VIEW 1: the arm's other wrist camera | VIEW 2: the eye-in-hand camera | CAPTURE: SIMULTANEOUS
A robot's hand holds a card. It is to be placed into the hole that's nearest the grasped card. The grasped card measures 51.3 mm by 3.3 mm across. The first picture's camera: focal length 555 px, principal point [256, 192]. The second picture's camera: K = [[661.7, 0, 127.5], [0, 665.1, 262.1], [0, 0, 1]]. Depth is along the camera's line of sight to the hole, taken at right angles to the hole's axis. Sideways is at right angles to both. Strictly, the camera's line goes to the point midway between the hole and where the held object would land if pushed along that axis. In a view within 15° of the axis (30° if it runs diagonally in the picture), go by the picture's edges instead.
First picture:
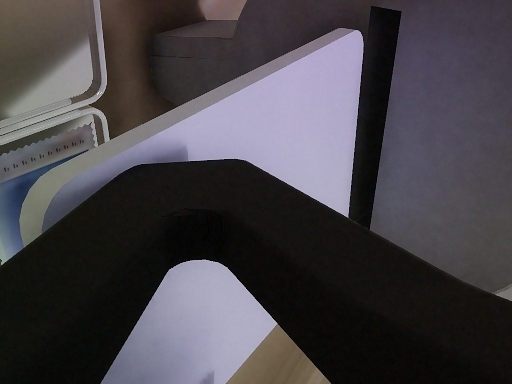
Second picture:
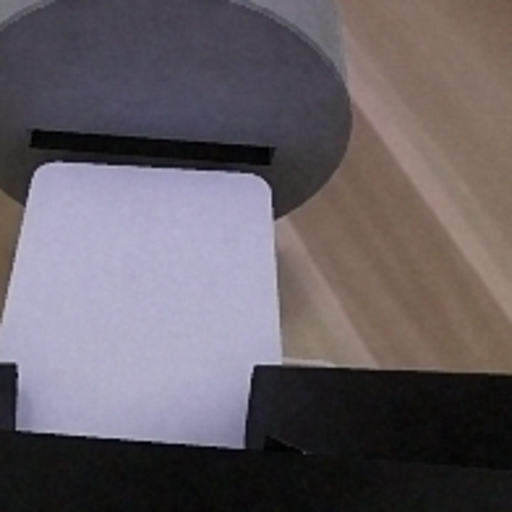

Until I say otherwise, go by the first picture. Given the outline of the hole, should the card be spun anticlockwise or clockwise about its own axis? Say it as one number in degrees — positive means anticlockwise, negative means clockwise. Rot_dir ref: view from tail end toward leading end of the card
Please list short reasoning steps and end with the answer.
Across its leading end, its midline runs from [340, 143] to [354, 146]
Matched to the hole, that would run from [340, 143] to [354, 147]
So it's rolled about 2° anticlockwise
Answer: -2
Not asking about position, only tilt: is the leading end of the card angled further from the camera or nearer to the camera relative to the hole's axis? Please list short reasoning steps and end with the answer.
Leading end at [347, 145]
50 mm back along its center line: [205, 267]
If it were straight, that would be at [176, 254]
The difference has a component of 14.7 px nearer to the camera
At about 3.51 px/mm, that's 14.7 / 3.51 = 4.2 mm
Its tail end leans asin(4.2 / 50) = 5° that way, so its leading end points further from the camera
Answer: further
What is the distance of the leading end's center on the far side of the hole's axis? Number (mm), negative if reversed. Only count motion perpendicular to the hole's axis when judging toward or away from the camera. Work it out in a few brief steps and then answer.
The first picture: leading end at [347, 145], hole at [369, 136]
The second picture: leading end at [151, 172], hole at [150, 147]
Let g be the gap along the axis, d the offset away from the first picture's camera, and s the offset downward in the first picture
s ≈ -1.0 mm
In the first picture it looks 4.8 mm out along the axis: 0.59 g + 0.81 d + 0.01 s = 4.8
In the second picture it looks 0.8 mm across the axis (right is positive): 0.71 d + 0.7 s = 0.8
Solving: g = 5.3 mm, d = 2.1 mm
Answer: 2.1
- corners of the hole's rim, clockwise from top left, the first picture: [371, 5], [401, 11], [367, 243], [344, 232]
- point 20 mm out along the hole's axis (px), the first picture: [317, 170]
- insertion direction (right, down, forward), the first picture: [0.64, -0.39, 0.66]
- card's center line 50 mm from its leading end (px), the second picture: [136, 381]
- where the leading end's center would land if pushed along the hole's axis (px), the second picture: [153, 154]
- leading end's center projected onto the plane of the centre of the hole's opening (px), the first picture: [359, 137]
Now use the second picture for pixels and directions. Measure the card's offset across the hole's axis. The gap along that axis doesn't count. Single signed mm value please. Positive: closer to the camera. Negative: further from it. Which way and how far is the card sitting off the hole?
-2.2
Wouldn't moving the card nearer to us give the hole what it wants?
Yes
